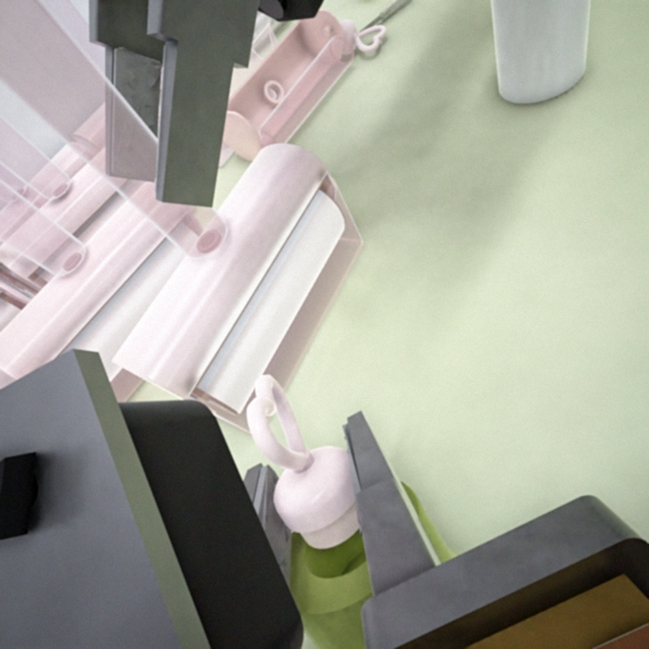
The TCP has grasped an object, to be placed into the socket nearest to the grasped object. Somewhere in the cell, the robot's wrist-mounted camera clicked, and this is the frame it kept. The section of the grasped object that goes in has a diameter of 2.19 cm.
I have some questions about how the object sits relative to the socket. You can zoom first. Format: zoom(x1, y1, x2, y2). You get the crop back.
zoom(190, 350, 460, 620)
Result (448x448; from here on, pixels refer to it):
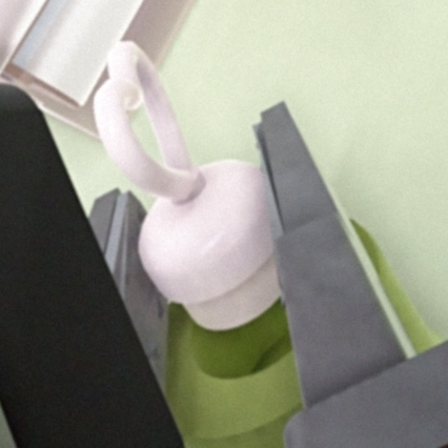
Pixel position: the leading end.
(242, 276)
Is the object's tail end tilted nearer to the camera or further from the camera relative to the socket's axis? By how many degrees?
3° nearer
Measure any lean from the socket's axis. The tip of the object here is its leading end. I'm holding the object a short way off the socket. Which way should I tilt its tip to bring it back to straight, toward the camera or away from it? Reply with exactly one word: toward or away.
toward
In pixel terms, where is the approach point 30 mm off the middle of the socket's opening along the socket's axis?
(152, 143)
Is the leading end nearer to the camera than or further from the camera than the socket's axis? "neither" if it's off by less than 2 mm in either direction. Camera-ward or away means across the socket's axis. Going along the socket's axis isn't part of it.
Further
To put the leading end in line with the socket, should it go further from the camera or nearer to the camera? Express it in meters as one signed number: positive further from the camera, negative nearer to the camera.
-0.0045
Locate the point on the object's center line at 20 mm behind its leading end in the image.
(177, 173)
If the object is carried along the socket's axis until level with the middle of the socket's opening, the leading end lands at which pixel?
(250, 289)
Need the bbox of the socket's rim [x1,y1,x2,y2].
[189, 247, 328, 379]
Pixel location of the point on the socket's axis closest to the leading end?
(249, 293)
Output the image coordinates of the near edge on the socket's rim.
(287, 354)
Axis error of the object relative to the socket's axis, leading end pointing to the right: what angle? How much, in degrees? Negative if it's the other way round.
0
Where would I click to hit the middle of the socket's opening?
(258, 307)
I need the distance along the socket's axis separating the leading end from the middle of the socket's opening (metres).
0.0026
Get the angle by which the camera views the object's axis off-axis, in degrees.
55
